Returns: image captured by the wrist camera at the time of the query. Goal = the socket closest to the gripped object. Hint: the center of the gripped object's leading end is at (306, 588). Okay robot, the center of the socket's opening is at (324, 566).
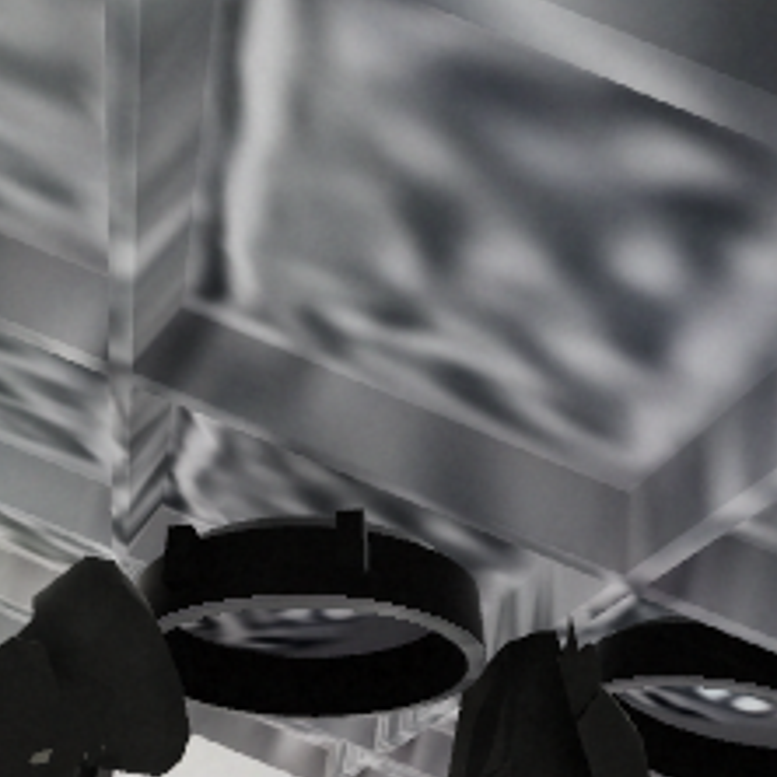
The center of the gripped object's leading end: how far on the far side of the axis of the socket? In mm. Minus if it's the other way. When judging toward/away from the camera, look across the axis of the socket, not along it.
-11

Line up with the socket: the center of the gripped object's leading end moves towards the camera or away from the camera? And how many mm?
Away, 11 mm

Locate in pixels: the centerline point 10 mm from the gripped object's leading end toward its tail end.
(305, 656)

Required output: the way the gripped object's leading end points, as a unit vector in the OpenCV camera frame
[0.02, -0.86, 0.51]

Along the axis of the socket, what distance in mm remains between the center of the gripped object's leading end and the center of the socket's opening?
9 mm

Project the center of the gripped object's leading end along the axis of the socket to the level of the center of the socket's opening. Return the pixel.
(327, 533)

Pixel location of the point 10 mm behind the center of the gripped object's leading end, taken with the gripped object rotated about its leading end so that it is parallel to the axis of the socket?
(281, 652)

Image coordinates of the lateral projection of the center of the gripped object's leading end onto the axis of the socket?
(304, 618)
